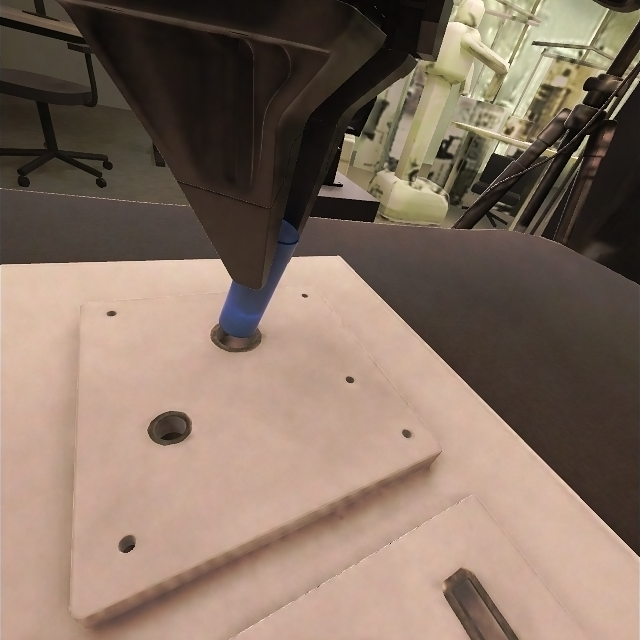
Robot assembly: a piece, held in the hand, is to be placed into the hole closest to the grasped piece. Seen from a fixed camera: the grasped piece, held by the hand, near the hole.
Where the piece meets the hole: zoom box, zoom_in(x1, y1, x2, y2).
zoom_in(190, 270, 300, 380)
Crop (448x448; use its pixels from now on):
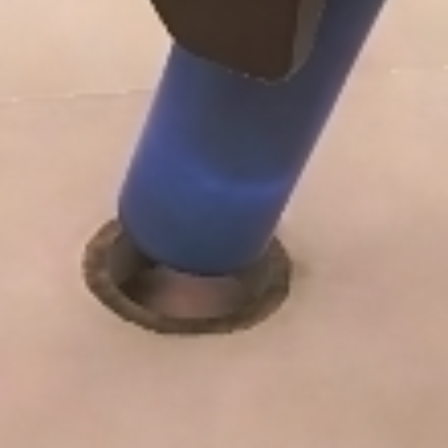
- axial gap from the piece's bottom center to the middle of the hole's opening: 0.0060 m
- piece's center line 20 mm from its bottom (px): [251, 83]
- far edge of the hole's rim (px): [195, 212]
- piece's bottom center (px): [193, 219]
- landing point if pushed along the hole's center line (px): [189, 263]
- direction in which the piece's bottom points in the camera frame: [-0.43, 0.65, 0.62]

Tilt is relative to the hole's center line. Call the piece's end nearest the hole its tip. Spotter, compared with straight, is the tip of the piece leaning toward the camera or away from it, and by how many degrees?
Away from the camera, 7.7°

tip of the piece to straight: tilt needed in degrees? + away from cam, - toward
-7.7°
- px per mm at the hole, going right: 9.7
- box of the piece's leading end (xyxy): [115, 163, 267, 280]
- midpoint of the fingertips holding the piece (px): [289, 7]

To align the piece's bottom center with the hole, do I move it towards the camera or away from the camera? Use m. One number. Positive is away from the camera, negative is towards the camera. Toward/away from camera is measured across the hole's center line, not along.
0.0000
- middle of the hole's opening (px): [190, 263]
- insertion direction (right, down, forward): [-0.23, 0.78, 0.59]

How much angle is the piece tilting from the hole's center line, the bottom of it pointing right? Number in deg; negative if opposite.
-11.3
